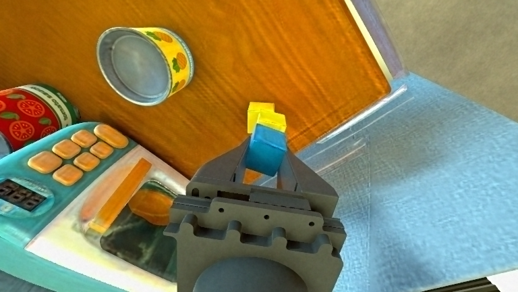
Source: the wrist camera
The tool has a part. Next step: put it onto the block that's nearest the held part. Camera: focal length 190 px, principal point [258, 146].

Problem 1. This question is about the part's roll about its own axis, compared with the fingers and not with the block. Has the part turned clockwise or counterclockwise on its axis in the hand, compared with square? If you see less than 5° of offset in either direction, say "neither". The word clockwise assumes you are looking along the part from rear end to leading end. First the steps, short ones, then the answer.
Across its leading end, its midline runs from [251, 135] to [279, 145]
Square in the fingers, that would run from [250, 138] to [280, 143]
So it's rolled about 12° clockwise
Final answer: clockwise

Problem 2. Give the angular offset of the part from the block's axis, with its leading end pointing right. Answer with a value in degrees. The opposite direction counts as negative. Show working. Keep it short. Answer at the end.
Leading end at [265, 140]
20 mm back along its center line: [264, 152]
If it were straight, that would be at [264, 152]
The difference has a component of 0.1 px left
At about 1.18 px/mm, that's 0.1 / 1.18 = 0.1 mm
Its rear end leans asin(0.1 / 20) = 0° that way
Final answer: 0

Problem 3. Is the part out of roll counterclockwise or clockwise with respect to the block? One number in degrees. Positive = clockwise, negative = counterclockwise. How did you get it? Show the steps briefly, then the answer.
Across its leading end, its midline runs from [251, 135] to [279, 145]
Matched to the block, that would run from [250, 137] to [280, 144]
So it's rolled about 8° clockwise
Final answer: 8

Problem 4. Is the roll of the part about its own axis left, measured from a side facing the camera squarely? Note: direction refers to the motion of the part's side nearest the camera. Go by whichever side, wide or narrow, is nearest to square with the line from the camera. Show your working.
Across its leading end, its midline runs from [251, 135] to [279, 145]
Square to the camera, that would run from [250, 139] to [281, 142]
So it's rolled about 17° right
Final answer: no
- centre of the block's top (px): [268, 136]
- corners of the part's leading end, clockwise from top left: [256, 122], [286, 133], [273, 157], [246, 148]
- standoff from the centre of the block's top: 14.0 mm
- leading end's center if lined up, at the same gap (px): [268, 143]
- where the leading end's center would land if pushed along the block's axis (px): [266, 133]
